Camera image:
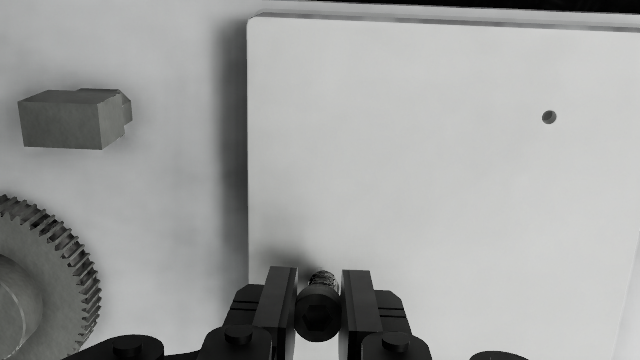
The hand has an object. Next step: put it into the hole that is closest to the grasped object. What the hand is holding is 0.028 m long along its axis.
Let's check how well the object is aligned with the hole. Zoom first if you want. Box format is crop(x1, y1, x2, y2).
crop(270, 230, 400, 360)
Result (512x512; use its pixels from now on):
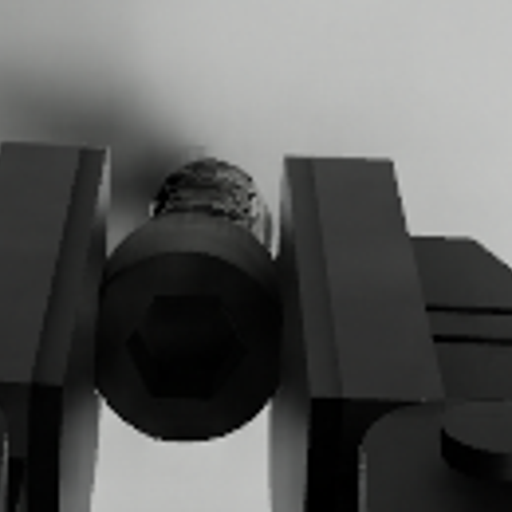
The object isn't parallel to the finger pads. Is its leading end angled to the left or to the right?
Right
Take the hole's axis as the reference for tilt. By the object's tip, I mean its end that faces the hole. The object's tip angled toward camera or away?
away
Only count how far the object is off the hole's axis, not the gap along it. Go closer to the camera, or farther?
Farther.
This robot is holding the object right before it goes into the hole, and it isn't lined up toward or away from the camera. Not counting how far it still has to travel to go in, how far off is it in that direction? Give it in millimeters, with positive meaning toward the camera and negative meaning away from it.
+2 mm
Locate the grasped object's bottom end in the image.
[209, 211]
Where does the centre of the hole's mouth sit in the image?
[209, 229]
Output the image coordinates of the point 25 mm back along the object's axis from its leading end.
[187, 332]
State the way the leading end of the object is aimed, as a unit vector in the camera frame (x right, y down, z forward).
[0.06, -0.13, 0.99]
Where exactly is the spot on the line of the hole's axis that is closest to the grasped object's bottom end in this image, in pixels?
[208, 236]
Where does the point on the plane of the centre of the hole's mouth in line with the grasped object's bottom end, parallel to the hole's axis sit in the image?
[211, 204]
